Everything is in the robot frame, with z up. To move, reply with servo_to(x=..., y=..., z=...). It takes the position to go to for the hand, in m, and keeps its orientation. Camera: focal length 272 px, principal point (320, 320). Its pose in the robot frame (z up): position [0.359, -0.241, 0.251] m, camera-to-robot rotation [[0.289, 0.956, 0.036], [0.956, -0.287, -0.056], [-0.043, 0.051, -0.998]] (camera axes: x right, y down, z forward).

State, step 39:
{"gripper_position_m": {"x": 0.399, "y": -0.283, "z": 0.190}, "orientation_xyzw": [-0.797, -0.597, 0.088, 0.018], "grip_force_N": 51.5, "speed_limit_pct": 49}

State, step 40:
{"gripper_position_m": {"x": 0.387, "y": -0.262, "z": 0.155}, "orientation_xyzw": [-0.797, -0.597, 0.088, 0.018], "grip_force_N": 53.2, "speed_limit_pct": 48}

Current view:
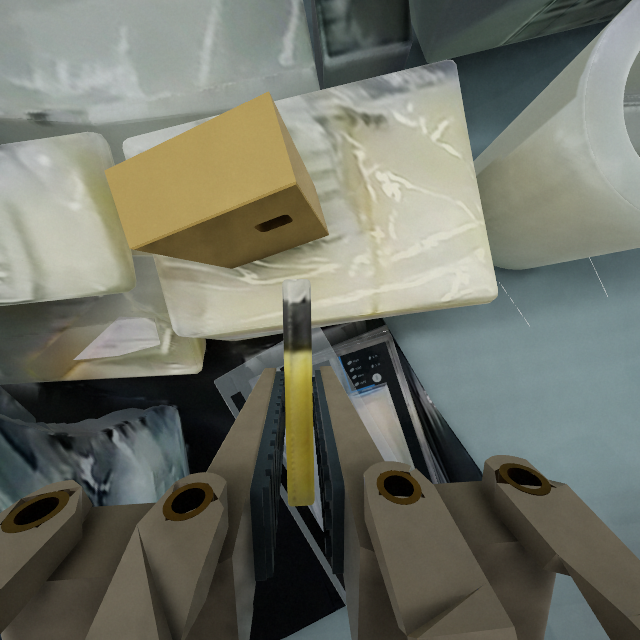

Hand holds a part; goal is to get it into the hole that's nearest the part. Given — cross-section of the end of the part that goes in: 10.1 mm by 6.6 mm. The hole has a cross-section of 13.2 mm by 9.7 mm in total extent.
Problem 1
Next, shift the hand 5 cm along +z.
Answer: servo_to(x=0.387, y=-0.262, z=0.205)
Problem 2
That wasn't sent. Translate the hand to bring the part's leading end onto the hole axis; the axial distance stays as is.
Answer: servo_to(x=0.387, y=-0.264, z=0.152)
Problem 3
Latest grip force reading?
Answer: 53.2 N
